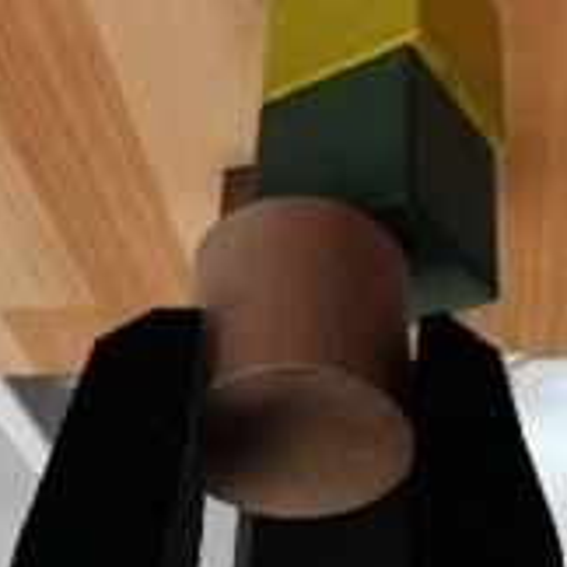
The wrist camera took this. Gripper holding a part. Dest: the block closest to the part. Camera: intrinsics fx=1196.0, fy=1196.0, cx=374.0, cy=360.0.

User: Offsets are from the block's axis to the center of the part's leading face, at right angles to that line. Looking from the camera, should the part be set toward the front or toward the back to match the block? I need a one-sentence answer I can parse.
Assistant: It should be set toward the back.
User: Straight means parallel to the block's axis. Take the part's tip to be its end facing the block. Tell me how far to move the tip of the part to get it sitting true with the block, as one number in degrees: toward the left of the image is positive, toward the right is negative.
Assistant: -2°
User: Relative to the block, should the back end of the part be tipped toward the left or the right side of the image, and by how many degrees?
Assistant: Toward the left side, 2 degrees
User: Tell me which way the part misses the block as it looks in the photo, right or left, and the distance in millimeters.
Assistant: Left, 10 millimeters
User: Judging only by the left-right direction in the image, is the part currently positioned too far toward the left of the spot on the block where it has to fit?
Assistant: Yes
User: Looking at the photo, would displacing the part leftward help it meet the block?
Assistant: No
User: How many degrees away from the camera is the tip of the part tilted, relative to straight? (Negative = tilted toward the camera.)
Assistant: 12°
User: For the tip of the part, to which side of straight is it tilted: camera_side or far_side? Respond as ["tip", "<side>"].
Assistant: ["tip", "far_side"]
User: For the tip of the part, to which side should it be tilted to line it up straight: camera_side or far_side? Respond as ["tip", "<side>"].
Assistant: ["tip", "camera_side"]
